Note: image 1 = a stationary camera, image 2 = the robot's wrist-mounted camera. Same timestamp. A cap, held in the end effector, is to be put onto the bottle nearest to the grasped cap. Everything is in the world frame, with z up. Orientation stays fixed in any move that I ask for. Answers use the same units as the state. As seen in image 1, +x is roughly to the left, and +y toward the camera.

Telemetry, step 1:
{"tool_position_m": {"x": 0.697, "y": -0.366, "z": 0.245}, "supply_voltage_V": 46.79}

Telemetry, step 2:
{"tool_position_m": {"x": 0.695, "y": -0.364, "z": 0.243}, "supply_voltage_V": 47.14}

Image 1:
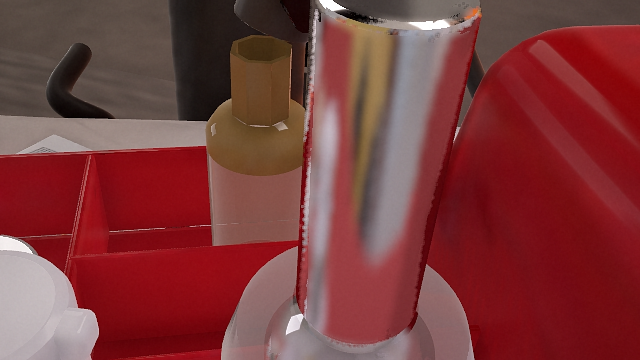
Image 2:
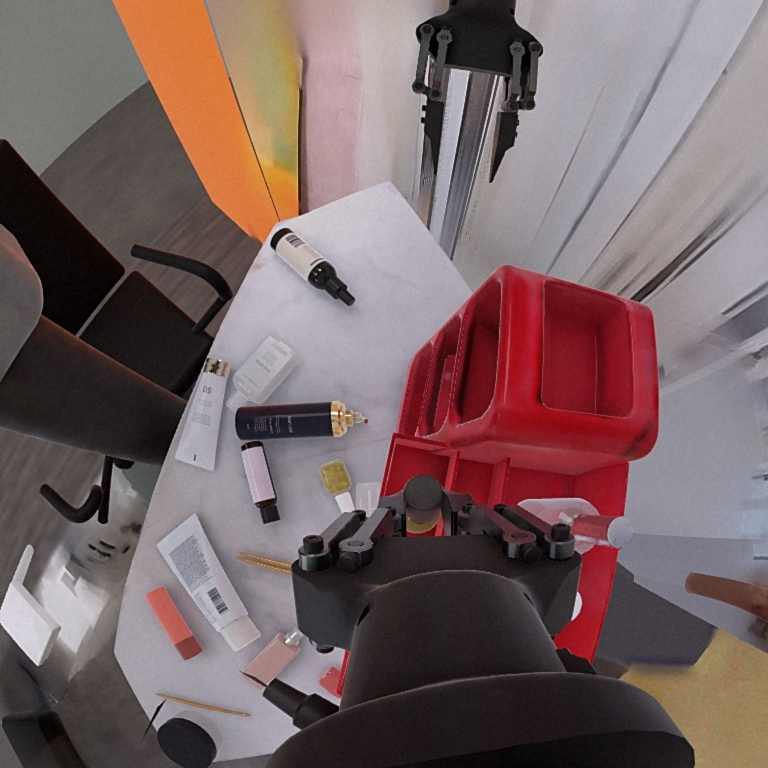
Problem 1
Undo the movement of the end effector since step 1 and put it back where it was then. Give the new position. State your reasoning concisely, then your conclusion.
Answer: Now at {"x": 0.695, "y": -0.364, "z": 0.243}
Move by {"x": 0.002, "y": -0.002, "z": 0.002}
x: 0.695 + 0.002 = 0.697
y: -0.364 - 0.002 = -0.366
z: 0.243 + 0.002 = 0.245
So: {"x": 0.697, "y": -0.366, "z": 0.245}

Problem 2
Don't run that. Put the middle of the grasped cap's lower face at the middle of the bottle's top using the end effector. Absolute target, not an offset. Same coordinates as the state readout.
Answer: {"x": 0.698, "y": -0.364, "z": 0.236}

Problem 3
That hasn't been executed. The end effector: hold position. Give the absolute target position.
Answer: {"x": 0.695, "y": -0.364, "z": 0.243}
